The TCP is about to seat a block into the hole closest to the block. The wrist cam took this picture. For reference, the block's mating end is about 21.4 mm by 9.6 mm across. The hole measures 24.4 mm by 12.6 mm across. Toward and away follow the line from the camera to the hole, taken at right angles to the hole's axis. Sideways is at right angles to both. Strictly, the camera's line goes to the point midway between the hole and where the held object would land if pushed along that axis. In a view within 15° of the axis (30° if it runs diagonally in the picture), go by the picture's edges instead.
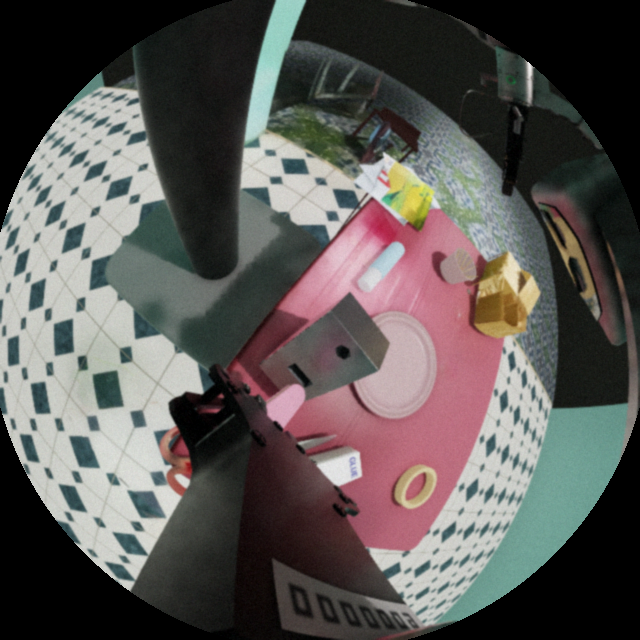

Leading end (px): x=299, y=389
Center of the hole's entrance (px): x=299, y=375
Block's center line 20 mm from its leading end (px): x=284, y=403
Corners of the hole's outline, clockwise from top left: x=286, y=367, x=294, y=362, x=313, y=384, x=304, y=387
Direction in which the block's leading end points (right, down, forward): [0.50, -0.36, 0.78]
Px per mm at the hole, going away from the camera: 0.7
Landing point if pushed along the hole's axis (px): x=308, y=378
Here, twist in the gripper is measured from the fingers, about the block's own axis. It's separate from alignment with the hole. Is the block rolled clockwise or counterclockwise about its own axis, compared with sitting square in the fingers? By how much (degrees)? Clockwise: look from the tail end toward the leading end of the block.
9.5 degrees clockwise
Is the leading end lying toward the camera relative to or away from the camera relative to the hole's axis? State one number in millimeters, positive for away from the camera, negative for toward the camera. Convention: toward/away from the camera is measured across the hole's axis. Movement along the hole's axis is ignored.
-4.7
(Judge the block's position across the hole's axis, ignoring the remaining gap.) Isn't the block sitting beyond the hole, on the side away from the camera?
No
